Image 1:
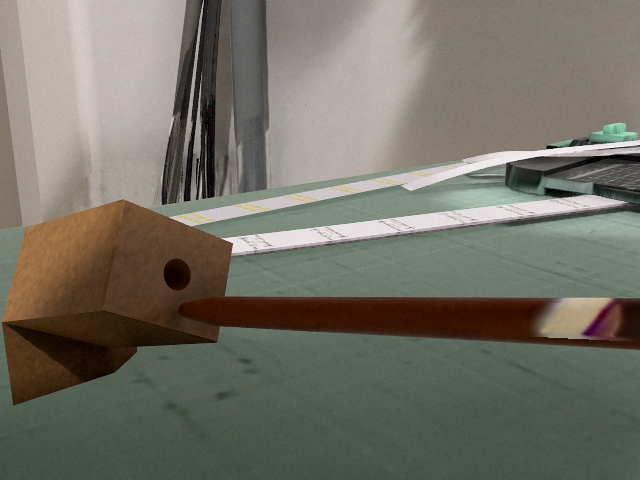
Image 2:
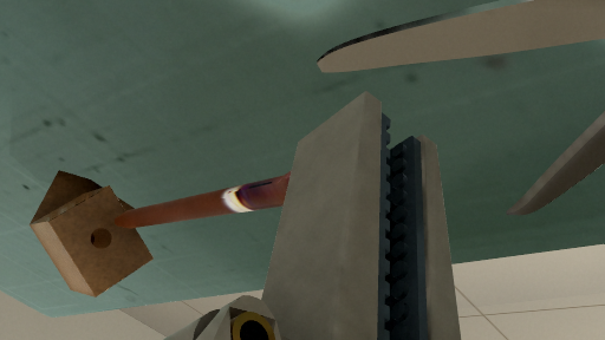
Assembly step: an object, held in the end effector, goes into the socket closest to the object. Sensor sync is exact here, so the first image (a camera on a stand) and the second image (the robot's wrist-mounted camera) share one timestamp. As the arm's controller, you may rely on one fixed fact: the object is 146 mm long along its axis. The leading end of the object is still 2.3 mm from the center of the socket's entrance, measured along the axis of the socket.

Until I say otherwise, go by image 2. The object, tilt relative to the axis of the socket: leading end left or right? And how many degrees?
4° left
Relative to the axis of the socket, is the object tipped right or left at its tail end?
right
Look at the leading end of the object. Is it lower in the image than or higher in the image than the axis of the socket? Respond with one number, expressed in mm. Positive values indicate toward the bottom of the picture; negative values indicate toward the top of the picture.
-6
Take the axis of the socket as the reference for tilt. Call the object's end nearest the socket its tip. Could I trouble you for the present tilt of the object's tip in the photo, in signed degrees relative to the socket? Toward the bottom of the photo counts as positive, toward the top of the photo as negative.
+2°
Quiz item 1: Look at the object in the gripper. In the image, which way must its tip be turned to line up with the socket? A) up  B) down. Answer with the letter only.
A
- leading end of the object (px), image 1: (184, 310)
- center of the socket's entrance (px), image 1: (177, 274)
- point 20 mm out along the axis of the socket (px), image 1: (233, 265)
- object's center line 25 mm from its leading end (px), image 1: (255, 311)
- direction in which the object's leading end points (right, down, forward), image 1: [-0.72, 0.05, 0.69]
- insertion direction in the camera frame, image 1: [-0.74, 0.13, 0.66]
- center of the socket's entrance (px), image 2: (101, 238)
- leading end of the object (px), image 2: (118, 221)
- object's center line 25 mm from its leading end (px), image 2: (143, 216)
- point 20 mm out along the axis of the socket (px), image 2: (114, 237)
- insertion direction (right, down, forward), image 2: [-0.49, 0.10, 0.86]
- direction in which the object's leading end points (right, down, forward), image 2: [-0.56, 0.13, 0.82]
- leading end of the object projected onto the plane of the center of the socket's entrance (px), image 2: (117, 221)
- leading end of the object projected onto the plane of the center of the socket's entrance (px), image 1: (178, 310)
